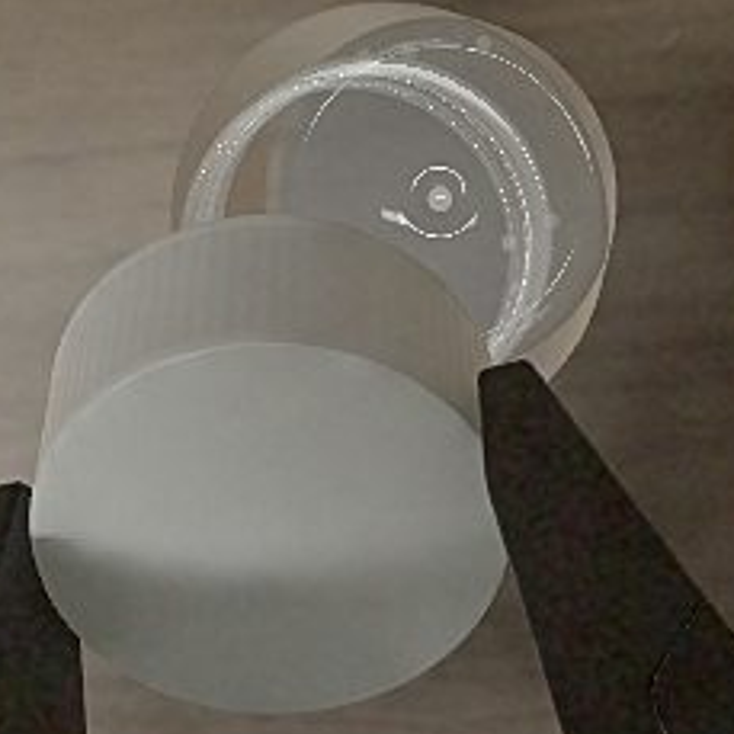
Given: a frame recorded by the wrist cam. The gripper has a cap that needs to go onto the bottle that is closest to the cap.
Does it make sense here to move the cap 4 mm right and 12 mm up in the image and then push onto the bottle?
Not yet. Tilt the cap's rear end 8.6° left and 25.0° up in the image, pivoting on its leading end. Then make that move, and push it straight on.
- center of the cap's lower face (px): (276, 408)
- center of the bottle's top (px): (348, 254)
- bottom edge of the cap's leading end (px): (283, 577)
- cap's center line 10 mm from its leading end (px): (275, 481)
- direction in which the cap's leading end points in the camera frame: [-0.07, -0.62, 0.78]
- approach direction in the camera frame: [0.09, -0.23, 0.97]
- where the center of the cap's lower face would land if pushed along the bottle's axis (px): (305, 382)
